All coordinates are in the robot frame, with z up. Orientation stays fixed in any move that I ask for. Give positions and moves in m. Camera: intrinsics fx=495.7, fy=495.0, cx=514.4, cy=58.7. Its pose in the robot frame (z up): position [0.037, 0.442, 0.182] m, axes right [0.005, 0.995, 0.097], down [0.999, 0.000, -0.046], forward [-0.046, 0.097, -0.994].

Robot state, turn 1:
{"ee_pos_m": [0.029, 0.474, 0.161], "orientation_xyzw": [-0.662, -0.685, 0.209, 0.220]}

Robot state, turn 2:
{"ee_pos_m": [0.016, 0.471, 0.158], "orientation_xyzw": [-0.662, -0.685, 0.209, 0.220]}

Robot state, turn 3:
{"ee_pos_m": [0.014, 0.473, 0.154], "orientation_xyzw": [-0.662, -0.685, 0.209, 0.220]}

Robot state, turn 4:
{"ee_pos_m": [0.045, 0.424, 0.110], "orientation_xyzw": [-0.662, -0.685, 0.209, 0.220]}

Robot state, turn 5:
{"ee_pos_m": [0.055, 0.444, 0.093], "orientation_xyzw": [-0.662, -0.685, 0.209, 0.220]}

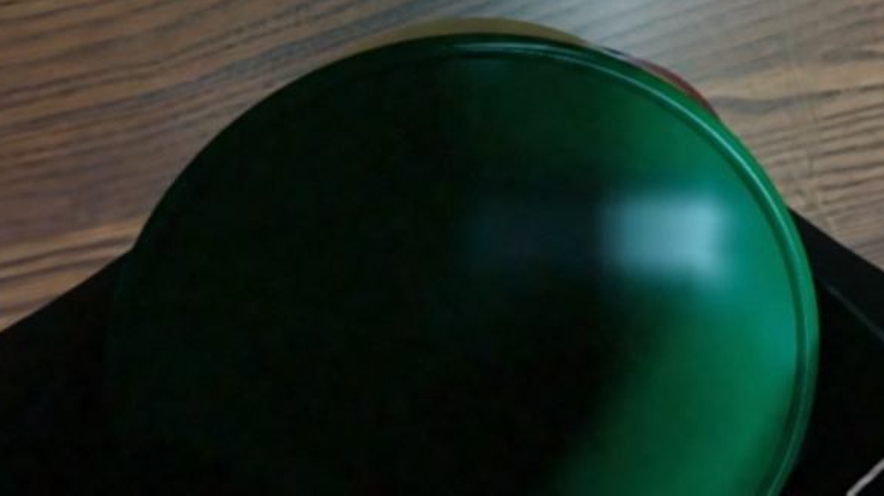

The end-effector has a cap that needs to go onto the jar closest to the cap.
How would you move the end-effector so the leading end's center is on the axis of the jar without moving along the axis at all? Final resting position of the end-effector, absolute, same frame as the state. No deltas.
[0.054, 0.470, 0.093]
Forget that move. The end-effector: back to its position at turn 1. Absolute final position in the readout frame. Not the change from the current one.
[0.029, 0.474, 0.161]
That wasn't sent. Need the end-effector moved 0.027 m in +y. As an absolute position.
[0.055, 0.471, 0.093]
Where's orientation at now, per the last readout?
[-0.662, -0.685, 0.209, 0.220]
